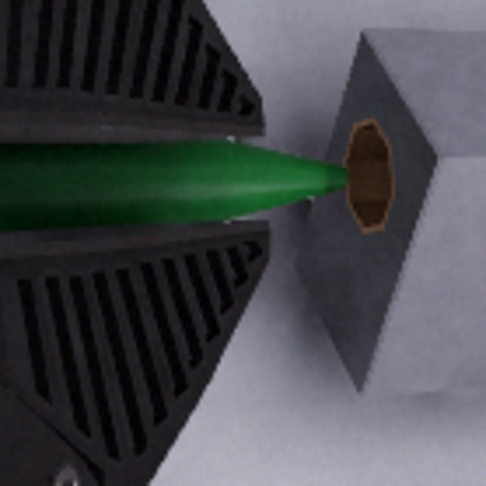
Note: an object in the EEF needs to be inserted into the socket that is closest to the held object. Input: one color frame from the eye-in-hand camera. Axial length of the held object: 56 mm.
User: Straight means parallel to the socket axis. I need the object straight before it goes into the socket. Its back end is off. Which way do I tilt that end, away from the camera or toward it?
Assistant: Away from the camera.
